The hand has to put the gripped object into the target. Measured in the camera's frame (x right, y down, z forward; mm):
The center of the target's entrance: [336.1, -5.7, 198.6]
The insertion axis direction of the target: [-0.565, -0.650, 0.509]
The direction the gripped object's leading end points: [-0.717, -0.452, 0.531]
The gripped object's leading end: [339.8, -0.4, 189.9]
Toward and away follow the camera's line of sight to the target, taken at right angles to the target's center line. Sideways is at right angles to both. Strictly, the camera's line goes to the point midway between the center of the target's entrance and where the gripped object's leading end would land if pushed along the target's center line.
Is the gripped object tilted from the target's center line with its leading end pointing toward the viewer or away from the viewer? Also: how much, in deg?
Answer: Toward, 8 degrees

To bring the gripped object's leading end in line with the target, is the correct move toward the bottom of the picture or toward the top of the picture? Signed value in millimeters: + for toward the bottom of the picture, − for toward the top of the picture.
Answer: +2.5

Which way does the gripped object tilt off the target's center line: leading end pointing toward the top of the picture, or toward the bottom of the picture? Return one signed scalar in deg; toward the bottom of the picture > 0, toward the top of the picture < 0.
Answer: +12

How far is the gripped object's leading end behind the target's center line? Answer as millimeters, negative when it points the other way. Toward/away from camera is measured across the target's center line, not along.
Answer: -3.6
